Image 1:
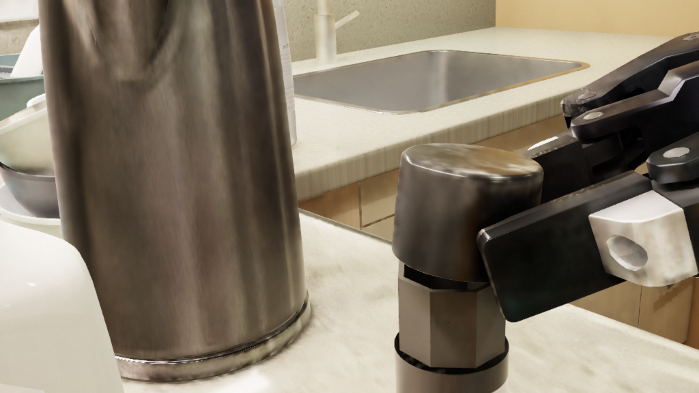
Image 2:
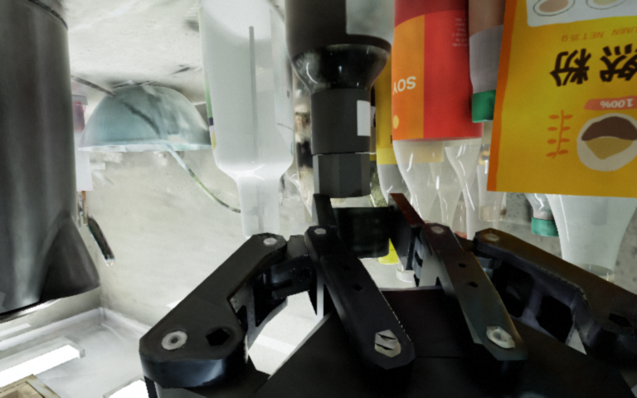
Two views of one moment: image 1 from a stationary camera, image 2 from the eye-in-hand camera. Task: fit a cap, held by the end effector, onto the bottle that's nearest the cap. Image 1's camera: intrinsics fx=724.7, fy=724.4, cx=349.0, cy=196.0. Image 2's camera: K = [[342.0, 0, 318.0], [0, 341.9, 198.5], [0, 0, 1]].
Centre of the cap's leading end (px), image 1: (460, 255)
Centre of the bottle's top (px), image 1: (451, 268)
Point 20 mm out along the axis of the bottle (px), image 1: (451, 193)
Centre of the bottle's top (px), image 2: (342, 195)
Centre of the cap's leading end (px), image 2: (355, 206)
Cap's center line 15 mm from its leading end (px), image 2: (356, 236)
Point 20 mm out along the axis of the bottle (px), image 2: (343, 233)
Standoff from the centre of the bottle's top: 6.3 mm
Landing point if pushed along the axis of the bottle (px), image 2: (355, 194)
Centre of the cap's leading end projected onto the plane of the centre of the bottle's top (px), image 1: (460, 279)
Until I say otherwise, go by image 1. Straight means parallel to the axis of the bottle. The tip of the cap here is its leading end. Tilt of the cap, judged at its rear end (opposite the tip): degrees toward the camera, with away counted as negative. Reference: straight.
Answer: -3°
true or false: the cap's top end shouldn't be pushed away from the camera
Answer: true
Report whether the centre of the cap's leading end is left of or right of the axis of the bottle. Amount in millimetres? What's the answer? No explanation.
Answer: Right, 2.3 mm
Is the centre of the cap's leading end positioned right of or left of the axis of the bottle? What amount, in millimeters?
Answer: Right, 2.3 mm
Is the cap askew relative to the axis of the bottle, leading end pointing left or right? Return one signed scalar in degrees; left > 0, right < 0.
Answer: +7
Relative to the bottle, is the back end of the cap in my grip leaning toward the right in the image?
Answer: Yes
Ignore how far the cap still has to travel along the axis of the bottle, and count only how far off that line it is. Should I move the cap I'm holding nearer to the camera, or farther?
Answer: I should move it farther.
